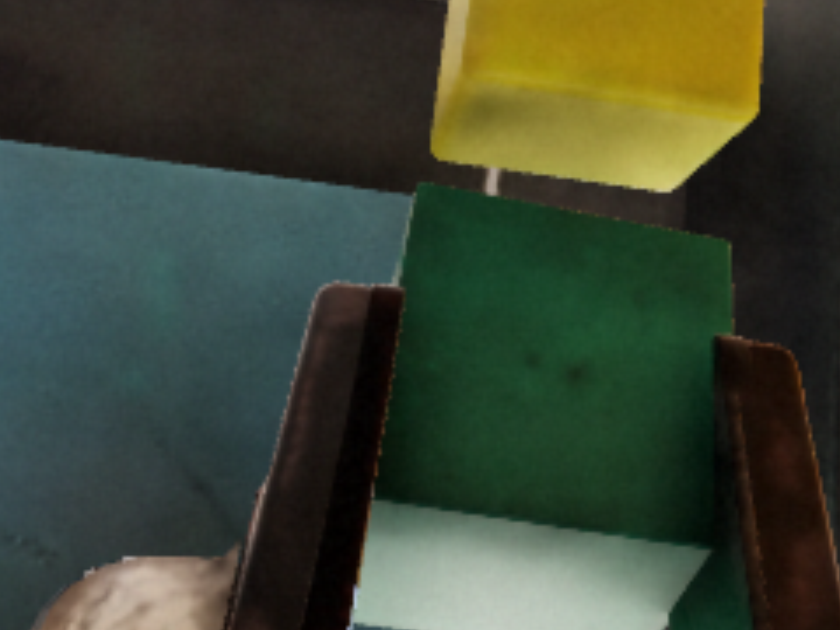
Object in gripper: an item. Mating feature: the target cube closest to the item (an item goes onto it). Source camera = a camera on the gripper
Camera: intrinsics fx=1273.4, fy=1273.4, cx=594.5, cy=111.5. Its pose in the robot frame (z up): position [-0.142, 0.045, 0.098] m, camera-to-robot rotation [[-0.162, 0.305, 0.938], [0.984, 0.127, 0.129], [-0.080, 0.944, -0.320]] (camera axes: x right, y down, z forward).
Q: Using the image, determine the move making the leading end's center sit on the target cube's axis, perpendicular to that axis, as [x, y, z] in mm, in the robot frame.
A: [2.0, 2.6, 0.0]

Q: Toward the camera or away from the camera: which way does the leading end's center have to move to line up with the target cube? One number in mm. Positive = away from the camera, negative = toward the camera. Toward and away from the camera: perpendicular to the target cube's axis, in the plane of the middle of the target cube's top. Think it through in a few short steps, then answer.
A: Leading end at (543, 291), target cube at (579, 144)
Gap along the axis ≈ 16.1 mm
Pushed straight on, it lands at (557, 136)
Its miss has a component of 6.6 px toward the camera
Scale that way ≈ 2.88 px/mm
Offset = 6.6 / 2.88 = 2.3 mm
=> 2.3

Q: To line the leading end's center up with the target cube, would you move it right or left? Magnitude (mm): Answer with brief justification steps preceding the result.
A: Leading end at (543, 291), target cube at (579, 144)
Gap along the axis ≈ 16.1 mm
Pushed straight on, it lands at (557, 136)
Its miss has a component of 22.7 px left
Scale that way ≈ 9.67 px/mm
Offset = 22.7 / 9.67 = 2.3 mm
=> 2.3 mm right

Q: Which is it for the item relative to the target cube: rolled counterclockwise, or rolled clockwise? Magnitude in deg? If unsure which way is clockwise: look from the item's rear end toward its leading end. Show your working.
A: Across its leading end, its midline runs from (396, 264) to (685, 317)
Matched to the target cube, that would run from (396, 265) to (685, 316)
So it's rolled about 0°
=> 0°

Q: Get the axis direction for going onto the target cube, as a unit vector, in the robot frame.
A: [0.00, 0.00, -1.00]

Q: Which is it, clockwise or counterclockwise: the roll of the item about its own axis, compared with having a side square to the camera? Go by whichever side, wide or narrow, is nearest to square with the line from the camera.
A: clockwise

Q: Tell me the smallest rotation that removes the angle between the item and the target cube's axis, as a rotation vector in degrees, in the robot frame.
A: [-2, 22, 0]

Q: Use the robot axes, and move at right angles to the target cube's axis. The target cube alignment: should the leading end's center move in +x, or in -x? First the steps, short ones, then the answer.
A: Move right ≈ 2.3 mm, along [-0.12, 0.99, 0.00]
Move away from the camera ≈ 2.3 mm, along [0.99, 0.12, 0.00]
x: 2.3 × -0.12 + 2.3 × 0.99 = 2.0 mm
=> +x

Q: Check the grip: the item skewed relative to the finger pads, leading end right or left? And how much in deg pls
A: 0°

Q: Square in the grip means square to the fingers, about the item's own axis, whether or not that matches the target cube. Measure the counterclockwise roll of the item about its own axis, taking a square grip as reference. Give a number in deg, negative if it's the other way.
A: -4

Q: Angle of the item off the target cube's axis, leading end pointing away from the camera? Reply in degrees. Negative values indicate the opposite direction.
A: 22

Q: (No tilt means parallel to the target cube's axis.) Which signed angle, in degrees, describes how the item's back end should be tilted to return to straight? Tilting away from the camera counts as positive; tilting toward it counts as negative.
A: +22°
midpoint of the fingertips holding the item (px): (550, 376)
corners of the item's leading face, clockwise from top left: (418, 177), (733, 237), (644, 383), (377, 338)
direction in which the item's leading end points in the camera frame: [0.05, -0.76, 0.65]
